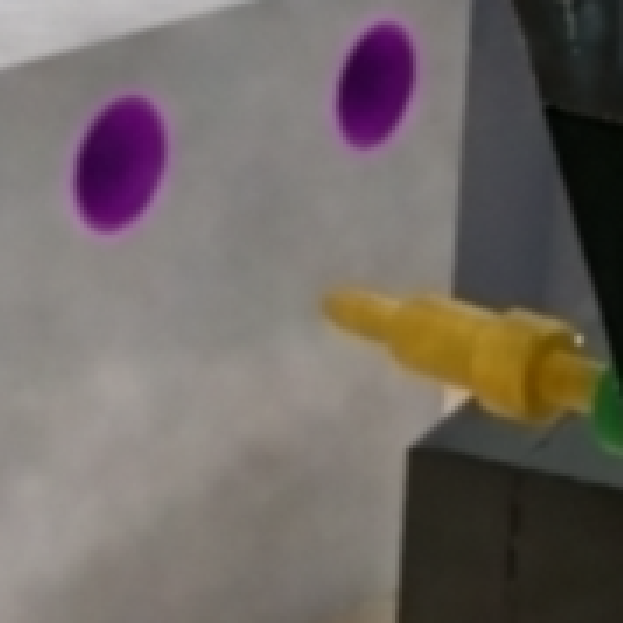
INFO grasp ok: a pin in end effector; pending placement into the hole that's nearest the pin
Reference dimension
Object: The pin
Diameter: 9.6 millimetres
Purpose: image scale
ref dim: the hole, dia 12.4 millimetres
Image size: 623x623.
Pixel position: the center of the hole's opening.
(120, 164)

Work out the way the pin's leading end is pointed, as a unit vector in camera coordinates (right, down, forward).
[-0.69, -0.22, 0.69]

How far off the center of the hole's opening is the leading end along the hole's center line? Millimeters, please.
29 mm

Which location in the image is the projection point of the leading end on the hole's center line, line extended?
(342, 234)

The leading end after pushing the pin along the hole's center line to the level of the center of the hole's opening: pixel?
(107, 230)

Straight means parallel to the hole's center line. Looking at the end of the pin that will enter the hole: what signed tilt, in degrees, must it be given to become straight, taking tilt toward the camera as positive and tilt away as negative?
5°

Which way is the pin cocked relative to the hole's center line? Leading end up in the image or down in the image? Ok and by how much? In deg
1 degree down

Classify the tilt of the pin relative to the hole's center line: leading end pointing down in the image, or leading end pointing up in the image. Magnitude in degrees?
1 degree down

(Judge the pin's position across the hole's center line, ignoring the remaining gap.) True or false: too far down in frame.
True

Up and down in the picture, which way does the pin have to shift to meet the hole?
Up
